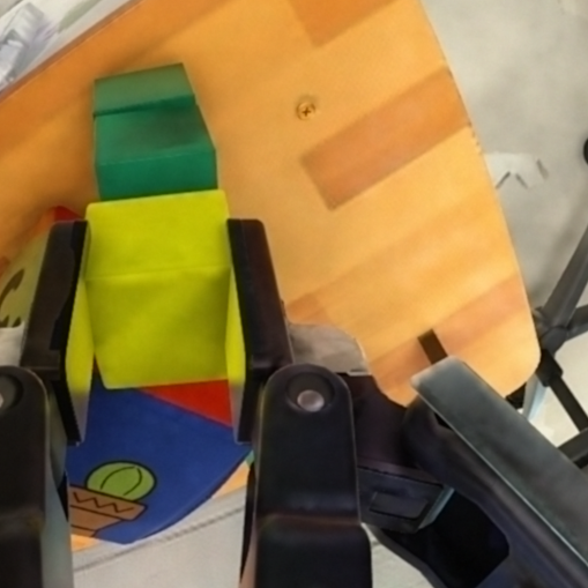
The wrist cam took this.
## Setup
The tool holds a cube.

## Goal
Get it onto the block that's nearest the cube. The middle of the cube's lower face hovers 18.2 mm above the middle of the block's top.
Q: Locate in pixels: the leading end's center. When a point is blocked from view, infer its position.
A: (164, 250)
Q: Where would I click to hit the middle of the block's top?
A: (161, 209)
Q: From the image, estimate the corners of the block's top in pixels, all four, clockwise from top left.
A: (92, 164), (217, 148), (222, 249), (110, 264)
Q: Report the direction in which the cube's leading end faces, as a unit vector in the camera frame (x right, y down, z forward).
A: [0.00, -0.55, 0.84]
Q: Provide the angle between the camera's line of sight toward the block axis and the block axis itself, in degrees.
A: 32
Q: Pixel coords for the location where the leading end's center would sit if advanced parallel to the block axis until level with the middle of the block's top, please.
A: (157, 208)
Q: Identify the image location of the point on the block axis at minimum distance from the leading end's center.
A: (168, 251)
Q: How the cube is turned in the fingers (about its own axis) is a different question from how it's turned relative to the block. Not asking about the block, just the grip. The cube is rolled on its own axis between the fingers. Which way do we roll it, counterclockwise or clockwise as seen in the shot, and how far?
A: Clockwise, 6°
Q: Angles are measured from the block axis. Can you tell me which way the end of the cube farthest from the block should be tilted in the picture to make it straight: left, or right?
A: Right
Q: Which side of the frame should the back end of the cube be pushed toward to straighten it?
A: Right
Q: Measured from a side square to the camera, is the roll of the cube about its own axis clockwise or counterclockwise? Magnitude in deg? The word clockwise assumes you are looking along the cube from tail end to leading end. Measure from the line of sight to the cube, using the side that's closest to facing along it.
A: 7 degrees counterclockwise
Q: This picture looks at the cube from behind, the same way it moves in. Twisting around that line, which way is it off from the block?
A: Counterclockwise.
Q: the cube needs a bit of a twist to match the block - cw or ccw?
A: cw
